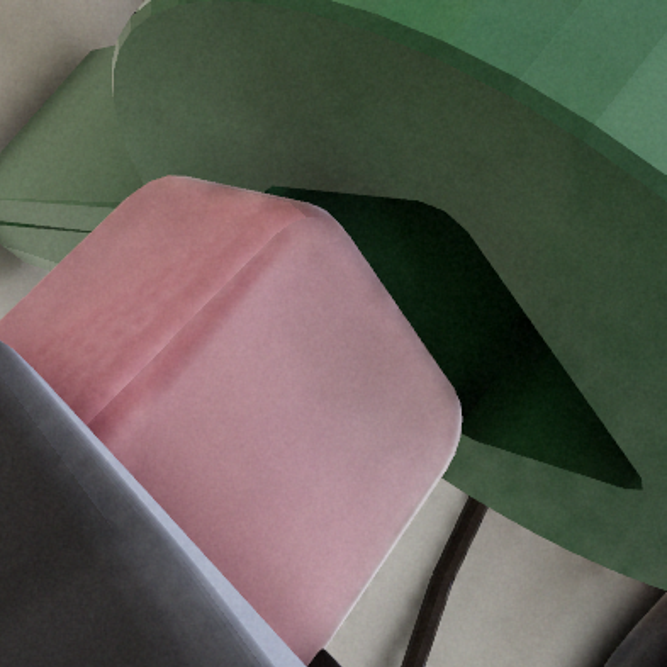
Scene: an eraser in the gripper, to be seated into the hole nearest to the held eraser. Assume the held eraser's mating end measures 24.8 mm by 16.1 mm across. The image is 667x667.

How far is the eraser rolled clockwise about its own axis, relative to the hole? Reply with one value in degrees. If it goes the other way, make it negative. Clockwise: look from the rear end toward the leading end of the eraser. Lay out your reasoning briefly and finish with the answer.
Across its leading end, its midline runs from [243, 169] to [399, 376]
Matched to the hole, that would run from [235, 167] to [407, 379]
So it's rolled about 5° clockwise
Answer: 5
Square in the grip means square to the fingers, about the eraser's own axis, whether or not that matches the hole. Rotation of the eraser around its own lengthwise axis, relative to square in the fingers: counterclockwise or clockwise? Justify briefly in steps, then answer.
Across its leading end, its midline runs from [243, 169] to [399, 376]
Square in the fingers, that would run from [235, 167] to [408, 379]
So it's rolled about 5° clockwise
Answer: Clockwise
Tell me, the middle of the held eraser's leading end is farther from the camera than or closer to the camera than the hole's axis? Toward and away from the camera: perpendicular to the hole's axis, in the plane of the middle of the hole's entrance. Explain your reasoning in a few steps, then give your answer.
Leading end at [326, 280], hole at [451, 338]
Gap along the axis ≈ 3.7 mm
Pushed straight in, it lands at [361, 236]
Its miss has a component of 27.7 px closer to the camera
Scale that way ≈ 5.86 px/mm
Offset = 27.7 / 5.86 = 4.7 mm
Answer: Closer
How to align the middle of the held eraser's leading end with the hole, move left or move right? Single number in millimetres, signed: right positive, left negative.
8.5
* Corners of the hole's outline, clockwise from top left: [252, 183], [447, 202], [655, 498], [453, 434]
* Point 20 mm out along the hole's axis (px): [265, 577]
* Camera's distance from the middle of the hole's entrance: 8.7 cm
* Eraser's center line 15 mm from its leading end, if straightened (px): [177, 464]
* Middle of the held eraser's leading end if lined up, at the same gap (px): [418, 381]
